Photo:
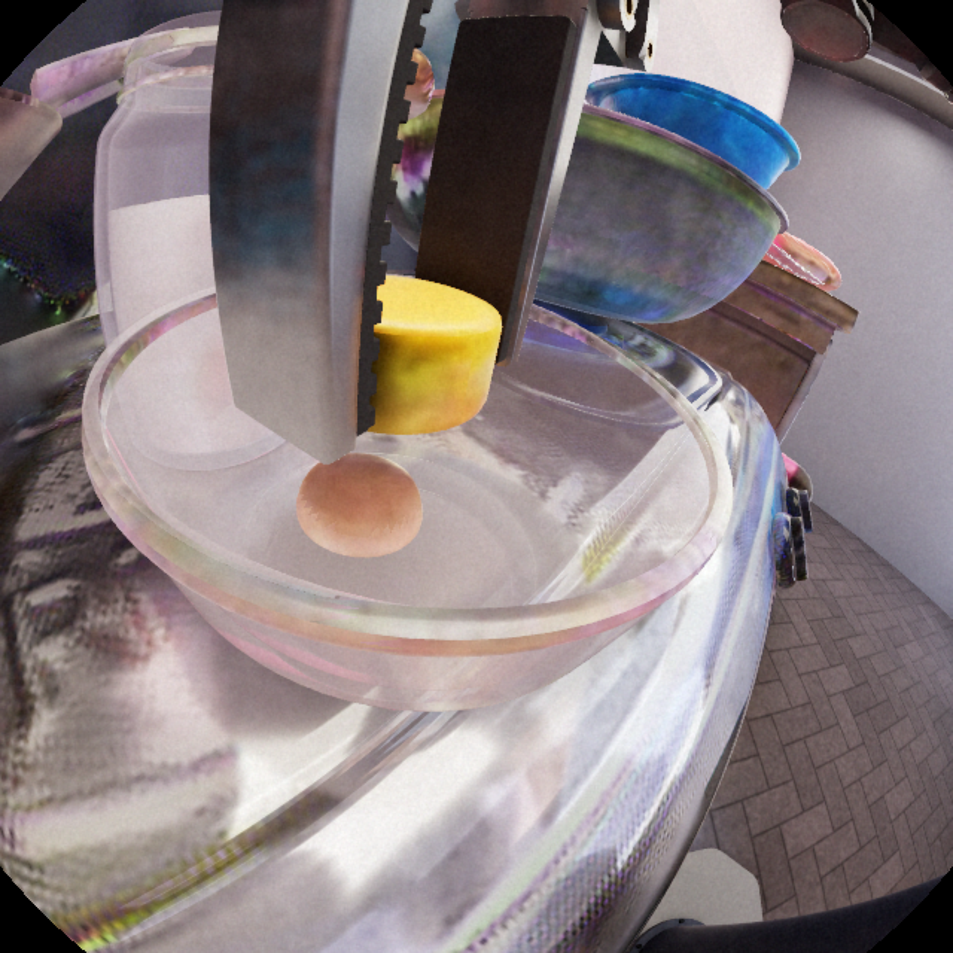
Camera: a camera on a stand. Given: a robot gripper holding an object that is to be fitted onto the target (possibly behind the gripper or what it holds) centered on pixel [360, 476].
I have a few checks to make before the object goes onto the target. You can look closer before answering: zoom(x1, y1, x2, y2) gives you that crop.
zoom(220, 220, 520, 520)
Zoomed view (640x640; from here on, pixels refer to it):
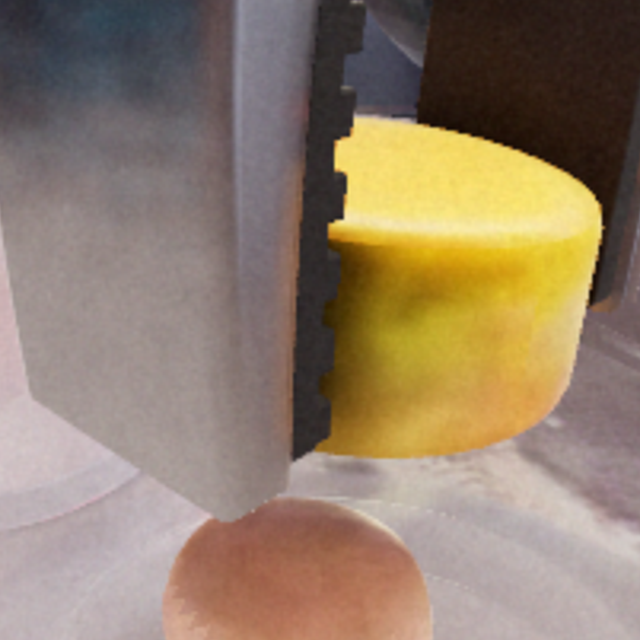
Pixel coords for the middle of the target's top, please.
[298, 548]
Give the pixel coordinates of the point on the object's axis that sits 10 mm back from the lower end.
[379, 220]
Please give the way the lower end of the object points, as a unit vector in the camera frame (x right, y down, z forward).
[-0.22, 0.78, 0.59]
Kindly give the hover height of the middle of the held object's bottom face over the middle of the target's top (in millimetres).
19
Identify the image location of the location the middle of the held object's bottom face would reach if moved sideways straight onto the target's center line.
[313, 345]
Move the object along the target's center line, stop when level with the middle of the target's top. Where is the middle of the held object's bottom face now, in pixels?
[340, 547]
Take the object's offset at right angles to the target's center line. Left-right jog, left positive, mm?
4 mm
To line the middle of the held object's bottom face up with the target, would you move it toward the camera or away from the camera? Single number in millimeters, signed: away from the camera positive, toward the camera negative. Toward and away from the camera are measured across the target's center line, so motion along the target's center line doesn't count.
-1
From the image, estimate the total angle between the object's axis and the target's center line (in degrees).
1
